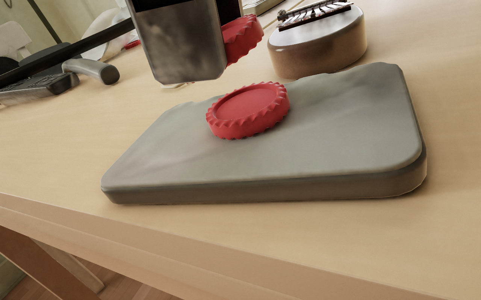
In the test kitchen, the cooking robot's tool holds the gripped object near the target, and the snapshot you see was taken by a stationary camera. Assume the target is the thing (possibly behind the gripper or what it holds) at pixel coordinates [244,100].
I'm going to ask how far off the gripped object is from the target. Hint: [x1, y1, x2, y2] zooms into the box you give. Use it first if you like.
[160, 0, 340, 180]
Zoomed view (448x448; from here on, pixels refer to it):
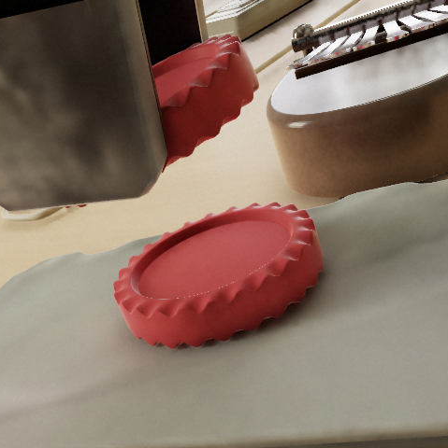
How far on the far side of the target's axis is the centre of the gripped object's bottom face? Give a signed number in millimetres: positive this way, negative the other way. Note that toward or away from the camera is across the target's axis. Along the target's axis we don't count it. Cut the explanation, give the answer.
-0.4
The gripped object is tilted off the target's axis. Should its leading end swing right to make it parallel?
No
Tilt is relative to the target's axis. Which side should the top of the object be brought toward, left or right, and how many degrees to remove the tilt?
Right, 9°
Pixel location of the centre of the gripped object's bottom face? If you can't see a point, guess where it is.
[155, 141]
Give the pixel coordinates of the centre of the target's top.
[209, 251]
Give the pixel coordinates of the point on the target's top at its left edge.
[111, 289]
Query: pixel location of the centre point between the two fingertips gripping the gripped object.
[116, 145]
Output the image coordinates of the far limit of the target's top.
[195, 216]
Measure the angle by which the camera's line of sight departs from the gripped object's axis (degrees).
77
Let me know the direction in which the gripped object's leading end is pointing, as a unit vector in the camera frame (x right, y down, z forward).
[0.47, 0.72, 0.51]
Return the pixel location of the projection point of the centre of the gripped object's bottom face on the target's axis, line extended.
[166, 135]
